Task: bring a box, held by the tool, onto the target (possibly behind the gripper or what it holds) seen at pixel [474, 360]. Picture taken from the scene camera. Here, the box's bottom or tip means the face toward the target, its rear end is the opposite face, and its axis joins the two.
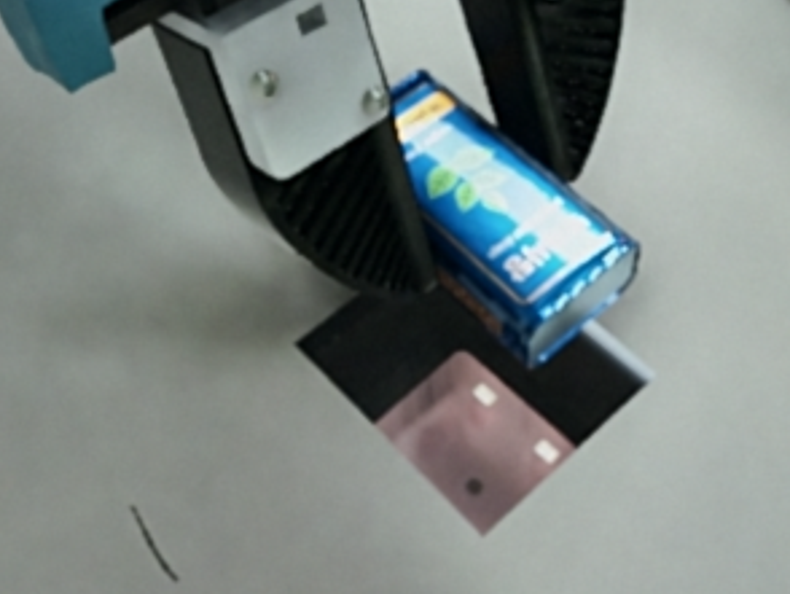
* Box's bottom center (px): (474, 232)
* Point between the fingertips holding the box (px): (474, 225)
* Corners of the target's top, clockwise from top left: (290, 344), (466, 210), (659, 375), (483, 539)
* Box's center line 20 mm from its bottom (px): (474, 187)
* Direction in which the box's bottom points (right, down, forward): [-0.03, 0.62, 0.78]
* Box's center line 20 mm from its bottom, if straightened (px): (474, 186)
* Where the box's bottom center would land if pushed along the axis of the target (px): (474, 260)
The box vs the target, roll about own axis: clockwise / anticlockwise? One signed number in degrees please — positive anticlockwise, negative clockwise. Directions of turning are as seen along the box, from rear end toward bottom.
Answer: 0
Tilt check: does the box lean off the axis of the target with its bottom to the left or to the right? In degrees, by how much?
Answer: 0°
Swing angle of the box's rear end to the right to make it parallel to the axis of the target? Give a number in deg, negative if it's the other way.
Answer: 0
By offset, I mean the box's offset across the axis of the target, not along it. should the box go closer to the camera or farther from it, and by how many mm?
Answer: closer to the camera, 30.3 mm
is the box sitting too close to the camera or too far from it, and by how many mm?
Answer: too far from the camera, 30.3 mm
